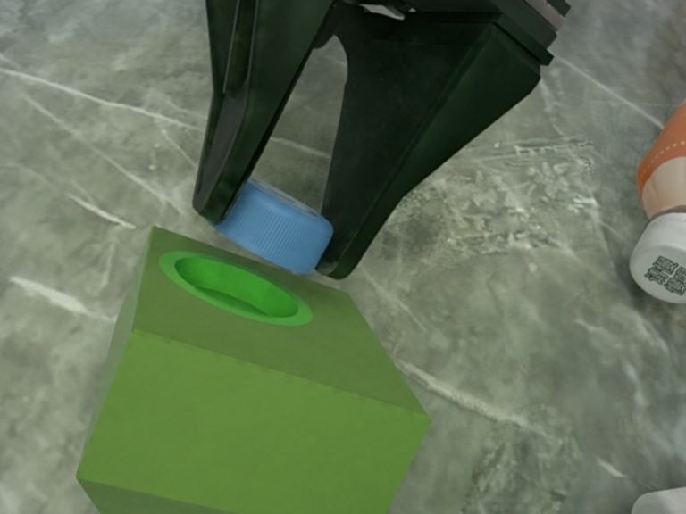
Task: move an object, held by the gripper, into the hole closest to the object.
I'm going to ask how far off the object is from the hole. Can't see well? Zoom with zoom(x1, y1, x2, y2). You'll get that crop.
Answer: zoom(120, 150, 380, 410)
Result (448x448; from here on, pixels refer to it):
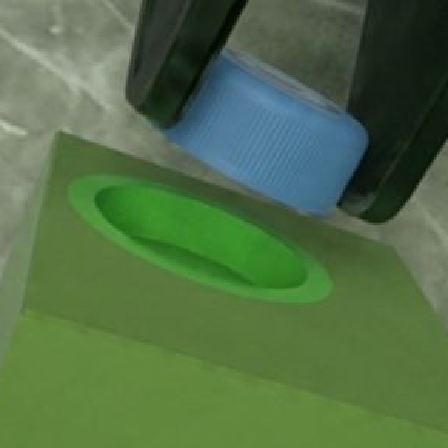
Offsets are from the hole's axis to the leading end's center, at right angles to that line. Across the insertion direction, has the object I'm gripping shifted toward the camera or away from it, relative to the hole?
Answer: It has shifted away from the camera.
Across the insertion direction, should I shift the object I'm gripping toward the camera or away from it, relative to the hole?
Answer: I should shift it toward the camera.
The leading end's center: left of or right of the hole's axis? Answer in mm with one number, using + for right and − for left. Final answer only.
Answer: +0.5
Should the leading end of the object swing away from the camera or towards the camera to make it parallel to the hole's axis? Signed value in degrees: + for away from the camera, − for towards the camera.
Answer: +3
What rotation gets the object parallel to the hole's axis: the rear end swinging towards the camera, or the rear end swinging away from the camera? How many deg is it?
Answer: 3° towards
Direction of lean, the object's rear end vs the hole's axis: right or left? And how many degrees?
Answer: 7° right
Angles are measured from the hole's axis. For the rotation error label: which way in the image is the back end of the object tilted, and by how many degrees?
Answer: Right, 7°
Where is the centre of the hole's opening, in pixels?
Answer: (203, 235)
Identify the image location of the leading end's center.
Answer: (238, 160)
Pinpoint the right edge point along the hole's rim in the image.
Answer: (307, 276)
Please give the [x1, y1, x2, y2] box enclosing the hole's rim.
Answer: [94, 185, 307, 289]
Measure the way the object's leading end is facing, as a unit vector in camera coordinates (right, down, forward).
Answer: [-0.50, 0.86, 0.12]
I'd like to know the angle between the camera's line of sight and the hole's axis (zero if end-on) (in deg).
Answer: 73
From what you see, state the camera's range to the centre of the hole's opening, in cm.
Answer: 17.7 cm
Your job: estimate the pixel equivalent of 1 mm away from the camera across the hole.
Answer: 1.9
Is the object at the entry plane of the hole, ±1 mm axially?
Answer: No
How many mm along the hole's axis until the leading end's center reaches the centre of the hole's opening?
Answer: 11.4 mm
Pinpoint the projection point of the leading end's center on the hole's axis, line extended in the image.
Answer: (231, 167)
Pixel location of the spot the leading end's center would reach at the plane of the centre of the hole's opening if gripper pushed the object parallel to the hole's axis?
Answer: (211, 225)
